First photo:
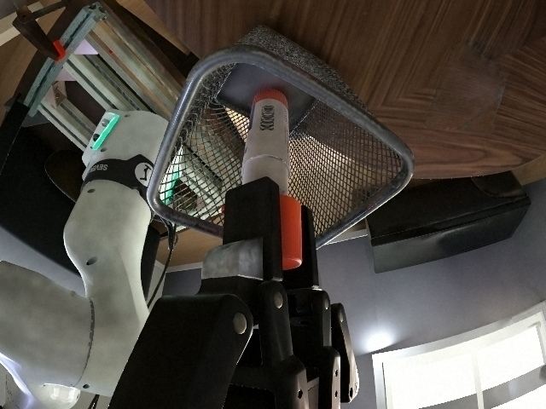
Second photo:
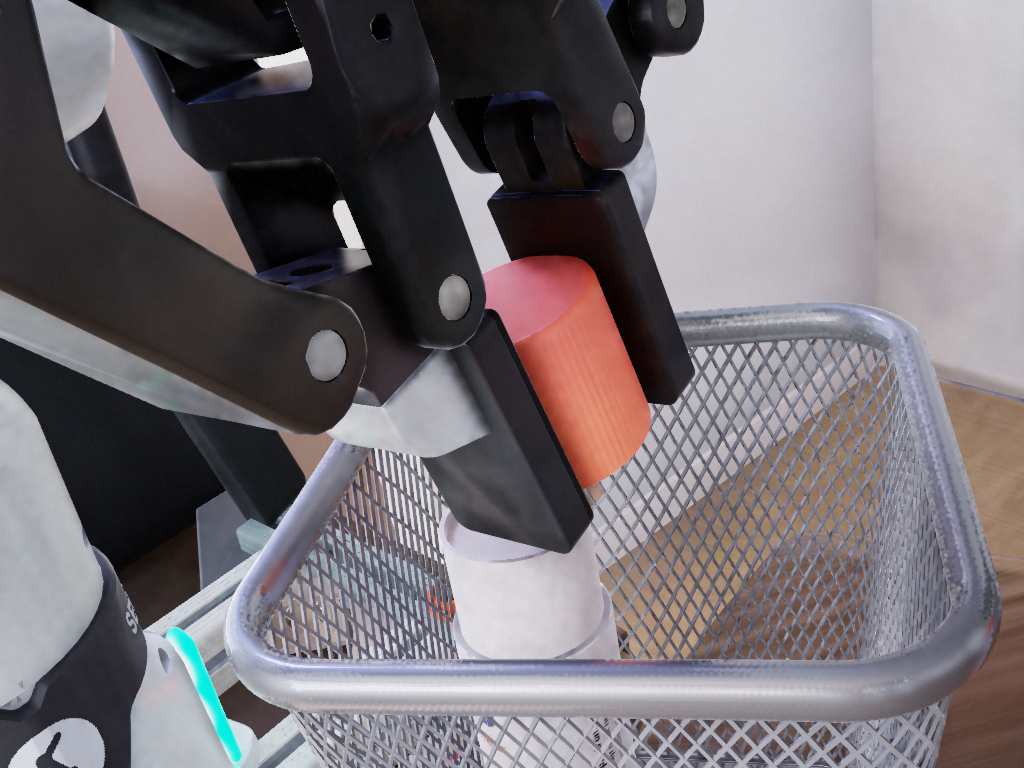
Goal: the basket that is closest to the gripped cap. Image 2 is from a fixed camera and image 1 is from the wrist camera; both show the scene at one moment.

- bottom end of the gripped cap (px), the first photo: (269, 207)
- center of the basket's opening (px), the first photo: (270, 190)
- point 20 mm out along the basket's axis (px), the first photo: (270, 230)
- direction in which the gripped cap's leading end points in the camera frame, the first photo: [0.01, -0.90, 0.44]
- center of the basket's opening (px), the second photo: (608, 451)
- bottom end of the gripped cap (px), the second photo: (566, 440)
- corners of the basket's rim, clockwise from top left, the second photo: (411, 337), (887, 304), (977, 663), (220, 657)
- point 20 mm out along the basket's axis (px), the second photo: (591, 336)
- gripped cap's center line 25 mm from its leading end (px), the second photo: (505, 304)
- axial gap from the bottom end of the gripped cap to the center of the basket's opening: 4.1 mm
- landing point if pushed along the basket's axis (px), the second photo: (570, 463)
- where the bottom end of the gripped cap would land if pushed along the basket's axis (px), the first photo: (270, 200)
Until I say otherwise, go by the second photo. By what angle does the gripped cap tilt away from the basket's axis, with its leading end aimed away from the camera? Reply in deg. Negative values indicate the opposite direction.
4
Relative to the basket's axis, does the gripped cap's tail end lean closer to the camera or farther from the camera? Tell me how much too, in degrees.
closer, 4°
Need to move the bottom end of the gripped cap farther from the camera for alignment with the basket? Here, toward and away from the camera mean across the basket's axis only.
yes
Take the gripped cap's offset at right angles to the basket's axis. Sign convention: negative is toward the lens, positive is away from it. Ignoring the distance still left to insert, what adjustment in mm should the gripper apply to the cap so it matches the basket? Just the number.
1.6
